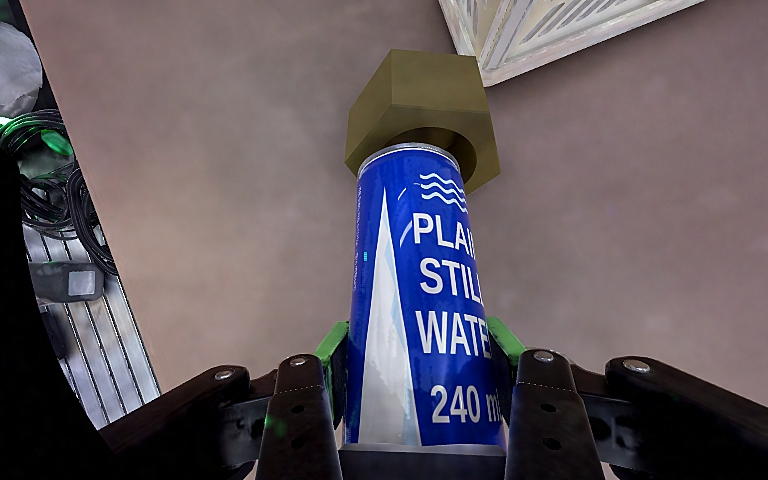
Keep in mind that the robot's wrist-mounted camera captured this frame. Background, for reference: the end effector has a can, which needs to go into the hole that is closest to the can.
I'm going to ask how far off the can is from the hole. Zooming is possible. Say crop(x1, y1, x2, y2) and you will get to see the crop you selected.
crop(210, 30, 660, 480)
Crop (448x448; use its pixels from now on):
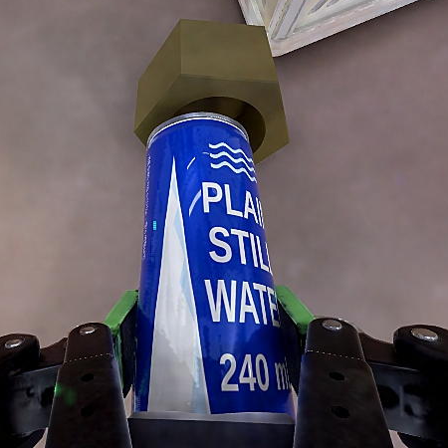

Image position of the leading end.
(197, 148)

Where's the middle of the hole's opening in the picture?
(213, 138)

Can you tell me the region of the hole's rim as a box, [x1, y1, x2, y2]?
[162, 96, 265, 169]

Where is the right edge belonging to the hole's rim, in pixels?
(265, 133)

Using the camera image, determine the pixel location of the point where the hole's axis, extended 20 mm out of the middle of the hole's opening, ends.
(215, 168)

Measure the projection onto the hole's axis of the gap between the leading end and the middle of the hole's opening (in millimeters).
10 mm

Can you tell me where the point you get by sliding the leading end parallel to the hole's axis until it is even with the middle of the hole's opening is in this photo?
(196, 133)

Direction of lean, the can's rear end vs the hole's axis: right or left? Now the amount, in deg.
0°

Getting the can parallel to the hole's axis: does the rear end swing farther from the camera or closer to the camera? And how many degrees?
0°

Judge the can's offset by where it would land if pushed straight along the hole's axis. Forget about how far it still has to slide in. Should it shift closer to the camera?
No
